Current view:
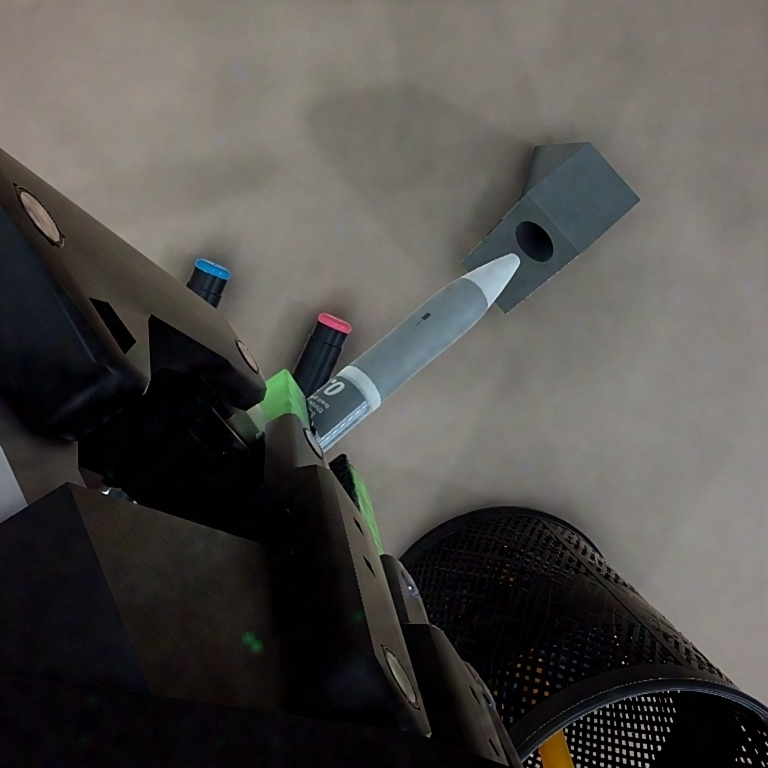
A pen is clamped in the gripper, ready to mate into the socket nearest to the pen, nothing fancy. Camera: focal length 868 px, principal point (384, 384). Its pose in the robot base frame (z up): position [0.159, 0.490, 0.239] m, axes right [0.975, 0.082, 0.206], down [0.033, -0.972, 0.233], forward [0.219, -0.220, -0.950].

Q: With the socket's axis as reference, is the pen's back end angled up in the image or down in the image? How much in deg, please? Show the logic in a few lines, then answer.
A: Leading end at (514, 259)
50 mm back along its center line: (364, 385)
If it were straight, that would be at (365, 386)
The difference has a component of 2.1 px up in the image
At about 4.79 px/mm, that's 2.1 / 4.79 = 0.4 mm
Its back end leans asin(0.4 / 50) = 0° that way
Answer: 0°

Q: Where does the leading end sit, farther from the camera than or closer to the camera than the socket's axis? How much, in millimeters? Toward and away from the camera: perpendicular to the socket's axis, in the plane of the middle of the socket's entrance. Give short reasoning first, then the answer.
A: Leading end at (514, 259), socket at (534, 241)
Gap along the axis ≈ 9.9 mm
Pushed straight in, it lands at (540, 236)
Its miss has a component of 8.1 px closer to the camera
Scale that way ≈ 2.68 px/mm
Offset = 8.1 / 2.68 = 3.0 mm
Answer: 3.0 mm closer

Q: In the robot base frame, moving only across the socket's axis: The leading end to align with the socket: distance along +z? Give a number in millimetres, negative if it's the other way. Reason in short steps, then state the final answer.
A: Move down in the image ≈ -0.2 mm, along [0.66, -0.69, 0.30]
Move farther from the camera ≈ 3.0 mm, along [-0.11, -0.48, -0.87]
z: -0.2 × 0.3 + 3.0 × -0.87 = -2.7 mm
Answer: -2.7

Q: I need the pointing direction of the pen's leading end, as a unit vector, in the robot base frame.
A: [0.75, 0.54, -0.39]

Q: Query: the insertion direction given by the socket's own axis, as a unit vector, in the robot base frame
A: [0.74, 0.54, -0.40]

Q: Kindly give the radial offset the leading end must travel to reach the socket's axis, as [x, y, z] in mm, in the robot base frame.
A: [-0.4, -1.4, -2.7]
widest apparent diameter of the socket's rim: 47 px
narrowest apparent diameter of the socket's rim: 30 px
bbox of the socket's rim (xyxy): [515, 221, 553, 261]
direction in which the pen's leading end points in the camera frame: [0.69, -0.59, 0.42]
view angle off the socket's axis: 52°
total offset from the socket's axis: 3.0 mm
